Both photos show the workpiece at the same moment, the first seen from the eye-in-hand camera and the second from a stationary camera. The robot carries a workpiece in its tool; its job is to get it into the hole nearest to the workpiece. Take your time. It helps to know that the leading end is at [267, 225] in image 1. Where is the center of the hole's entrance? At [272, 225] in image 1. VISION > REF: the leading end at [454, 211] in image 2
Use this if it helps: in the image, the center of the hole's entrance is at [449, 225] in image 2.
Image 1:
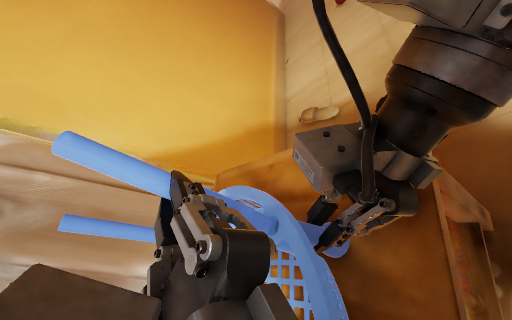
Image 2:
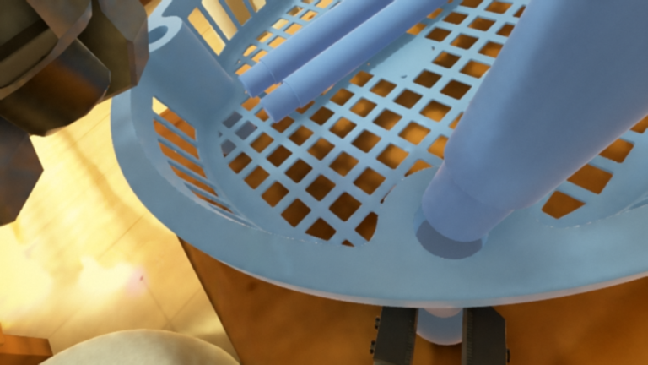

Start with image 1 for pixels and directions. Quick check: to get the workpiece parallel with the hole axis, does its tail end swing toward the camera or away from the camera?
toward

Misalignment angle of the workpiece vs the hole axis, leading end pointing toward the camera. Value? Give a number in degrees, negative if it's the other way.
+18

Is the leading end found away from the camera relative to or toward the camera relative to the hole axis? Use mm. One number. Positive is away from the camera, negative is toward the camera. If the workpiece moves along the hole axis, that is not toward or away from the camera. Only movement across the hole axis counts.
+2.4

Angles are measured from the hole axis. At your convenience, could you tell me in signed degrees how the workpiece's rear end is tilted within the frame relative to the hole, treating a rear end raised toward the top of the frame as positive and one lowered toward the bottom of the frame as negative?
+9°

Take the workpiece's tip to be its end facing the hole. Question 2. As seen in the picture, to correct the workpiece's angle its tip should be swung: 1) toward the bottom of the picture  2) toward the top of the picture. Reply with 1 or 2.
2

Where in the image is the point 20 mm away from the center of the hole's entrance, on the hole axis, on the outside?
[255, 221]

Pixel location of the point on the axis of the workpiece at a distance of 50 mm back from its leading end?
[220, 206]

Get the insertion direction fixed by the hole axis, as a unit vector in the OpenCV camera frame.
[0.78, 0.33, 0.54]

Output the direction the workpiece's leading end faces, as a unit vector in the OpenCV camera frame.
[0.88, 0.42, 0.23]

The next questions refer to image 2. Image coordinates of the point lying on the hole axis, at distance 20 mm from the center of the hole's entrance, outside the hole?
[454, 187]

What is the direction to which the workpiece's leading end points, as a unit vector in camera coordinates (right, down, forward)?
[-0.06, 0.56, 0.83]

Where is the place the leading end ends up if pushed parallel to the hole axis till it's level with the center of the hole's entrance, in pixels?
[453, 216]

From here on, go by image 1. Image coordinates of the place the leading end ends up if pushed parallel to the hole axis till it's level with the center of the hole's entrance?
[270, 226]
